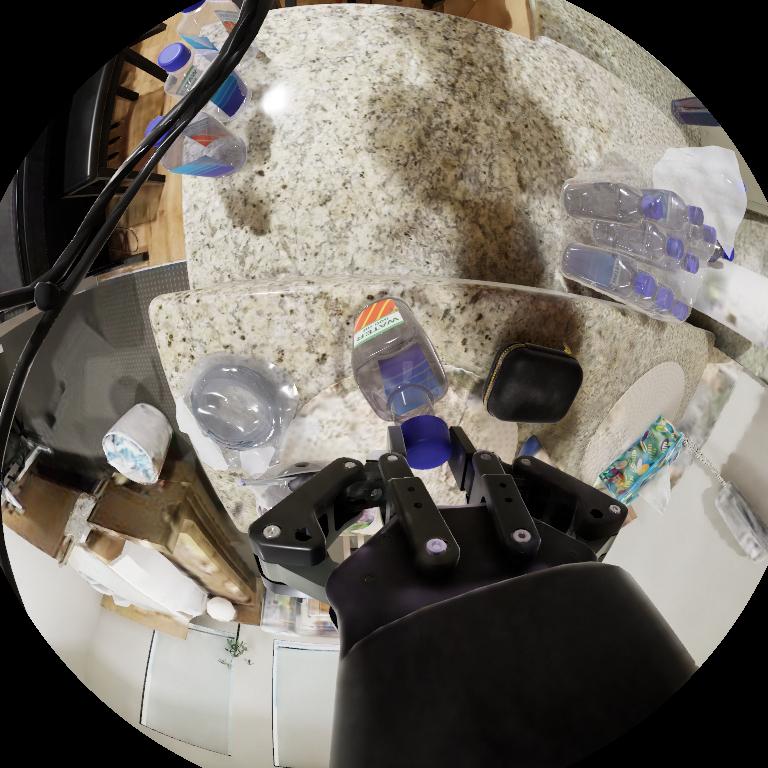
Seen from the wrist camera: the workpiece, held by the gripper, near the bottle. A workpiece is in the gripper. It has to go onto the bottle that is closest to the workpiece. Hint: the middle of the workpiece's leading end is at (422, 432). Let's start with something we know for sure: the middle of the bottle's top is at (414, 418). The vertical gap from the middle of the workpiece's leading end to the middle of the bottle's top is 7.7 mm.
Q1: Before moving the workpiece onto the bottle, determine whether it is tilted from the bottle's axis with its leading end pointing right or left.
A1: Right
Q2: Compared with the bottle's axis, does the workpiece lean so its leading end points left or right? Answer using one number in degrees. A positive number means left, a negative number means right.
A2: -8
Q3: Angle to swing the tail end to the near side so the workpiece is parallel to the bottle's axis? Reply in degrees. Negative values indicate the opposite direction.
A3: 6
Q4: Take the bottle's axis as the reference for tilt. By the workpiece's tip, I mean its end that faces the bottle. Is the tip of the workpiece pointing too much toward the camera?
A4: Yes
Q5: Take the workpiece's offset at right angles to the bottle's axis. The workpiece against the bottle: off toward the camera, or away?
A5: away
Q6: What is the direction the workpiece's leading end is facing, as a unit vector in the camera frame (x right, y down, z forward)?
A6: [-0.01, -0.63, 0.77]
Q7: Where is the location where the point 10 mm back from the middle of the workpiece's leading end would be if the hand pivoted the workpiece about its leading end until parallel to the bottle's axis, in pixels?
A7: (426, 443)
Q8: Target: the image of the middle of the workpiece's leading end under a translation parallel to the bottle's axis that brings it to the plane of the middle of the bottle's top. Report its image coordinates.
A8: (420, 424)
